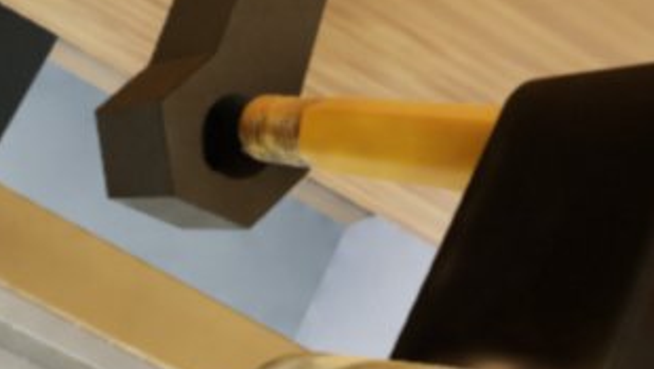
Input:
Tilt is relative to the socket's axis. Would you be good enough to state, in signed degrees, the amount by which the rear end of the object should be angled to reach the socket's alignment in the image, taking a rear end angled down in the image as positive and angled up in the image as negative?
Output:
-5.3°
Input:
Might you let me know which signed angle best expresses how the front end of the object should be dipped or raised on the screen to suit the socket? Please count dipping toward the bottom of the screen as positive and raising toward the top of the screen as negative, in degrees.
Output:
+5.3°
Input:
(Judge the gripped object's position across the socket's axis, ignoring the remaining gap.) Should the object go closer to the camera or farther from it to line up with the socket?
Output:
Farther
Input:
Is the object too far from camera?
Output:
No
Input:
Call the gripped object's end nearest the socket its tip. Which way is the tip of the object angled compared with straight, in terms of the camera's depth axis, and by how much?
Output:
Away from the camera, 3.8°
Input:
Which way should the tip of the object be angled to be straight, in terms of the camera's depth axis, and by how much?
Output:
Toward the camera, 3.8°
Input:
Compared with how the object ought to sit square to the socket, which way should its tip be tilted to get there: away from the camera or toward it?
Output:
Toward it
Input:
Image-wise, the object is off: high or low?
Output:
High
